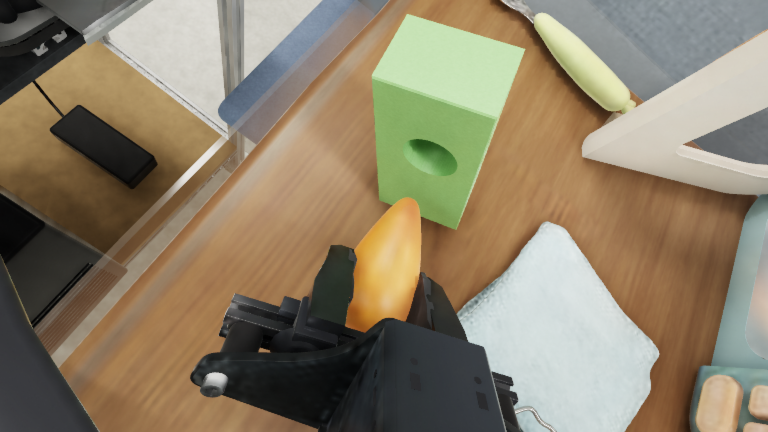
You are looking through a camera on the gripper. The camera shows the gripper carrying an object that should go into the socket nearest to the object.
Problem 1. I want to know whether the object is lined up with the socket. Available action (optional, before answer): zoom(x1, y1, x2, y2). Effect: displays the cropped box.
zoom(260, 50, 560, 350)
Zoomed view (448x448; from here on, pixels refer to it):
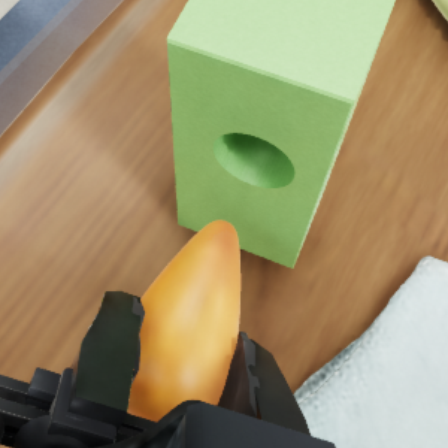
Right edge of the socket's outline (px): (293, 180)
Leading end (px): (226, 221)

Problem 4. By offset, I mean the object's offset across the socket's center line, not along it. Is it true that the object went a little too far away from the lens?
Yes
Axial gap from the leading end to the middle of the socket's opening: 18.7 mm
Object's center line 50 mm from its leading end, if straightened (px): (151, 383)
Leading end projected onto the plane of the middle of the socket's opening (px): (250, 168)
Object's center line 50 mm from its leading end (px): (160, 390)
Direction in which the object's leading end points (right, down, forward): [0.36, -0.92, 0.18]

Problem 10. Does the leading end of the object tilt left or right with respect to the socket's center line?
Left
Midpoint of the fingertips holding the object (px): (176, 345)

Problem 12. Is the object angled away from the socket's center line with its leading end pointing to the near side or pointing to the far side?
Near side
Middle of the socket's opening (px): (253, 161)
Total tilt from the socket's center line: 12.0°
